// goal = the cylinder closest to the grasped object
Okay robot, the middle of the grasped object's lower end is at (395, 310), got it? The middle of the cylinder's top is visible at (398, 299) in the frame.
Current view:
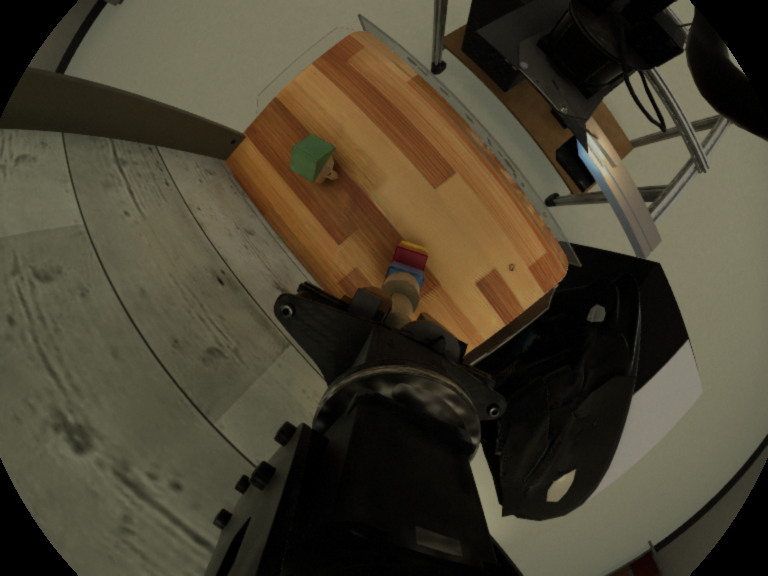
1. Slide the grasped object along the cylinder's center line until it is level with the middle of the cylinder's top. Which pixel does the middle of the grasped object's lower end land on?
(395, 308)

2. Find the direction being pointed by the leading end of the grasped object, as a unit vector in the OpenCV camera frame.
[0.04, -0.14, 0.99]

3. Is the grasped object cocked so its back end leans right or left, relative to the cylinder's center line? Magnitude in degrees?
Right, 3°

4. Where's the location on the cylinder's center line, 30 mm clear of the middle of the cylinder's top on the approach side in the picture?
(394, 312)

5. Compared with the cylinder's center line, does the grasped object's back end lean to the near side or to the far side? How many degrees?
Near side, 6°

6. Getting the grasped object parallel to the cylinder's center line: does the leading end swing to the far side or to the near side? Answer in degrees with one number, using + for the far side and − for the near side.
-6

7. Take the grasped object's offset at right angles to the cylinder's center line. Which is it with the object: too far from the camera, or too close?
Too far from the camera, 7.1 mm.

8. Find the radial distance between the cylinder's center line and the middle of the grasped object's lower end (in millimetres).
7.1 mm
